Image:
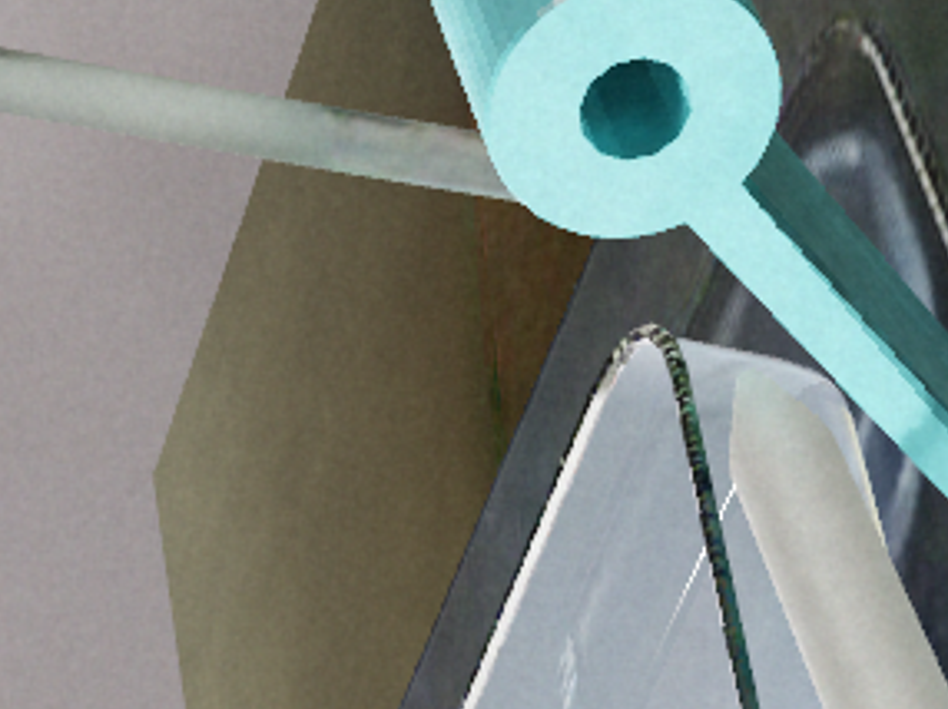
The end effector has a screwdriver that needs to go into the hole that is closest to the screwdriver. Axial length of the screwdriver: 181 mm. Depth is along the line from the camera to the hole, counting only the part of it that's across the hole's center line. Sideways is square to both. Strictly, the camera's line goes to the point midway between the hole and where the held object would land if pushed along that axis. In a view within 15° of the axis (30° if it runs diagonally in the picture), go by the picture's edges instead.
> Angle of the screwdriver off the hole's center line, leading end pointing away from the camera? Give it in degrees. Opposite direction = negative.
5

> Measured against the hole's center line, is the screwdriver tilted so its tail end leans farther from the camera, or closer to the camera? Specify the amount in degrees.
closer, 5°

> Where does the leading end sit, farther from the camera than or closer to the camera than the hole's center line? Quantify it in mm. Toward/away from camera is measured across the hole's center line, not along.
0 mm

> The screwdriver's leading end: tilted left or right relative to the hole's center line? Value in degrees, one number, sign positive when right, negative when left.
1

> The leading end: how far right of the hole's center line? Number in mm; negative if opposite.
0

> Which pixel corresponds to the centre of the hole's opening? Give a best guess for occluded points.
(635, 109)

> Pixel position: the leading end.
(750, 381)

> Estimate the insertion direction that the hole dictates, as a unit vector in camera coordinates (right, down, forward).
[-0.16, -0.57, 0.81]

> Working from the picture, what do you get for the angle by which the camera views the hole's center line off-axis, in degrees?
32°

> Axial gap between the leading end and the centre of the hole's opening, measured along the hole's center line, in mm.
29 mm

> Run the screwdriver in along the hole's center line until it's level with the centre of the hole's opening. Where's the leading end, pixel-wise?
(629, 107)
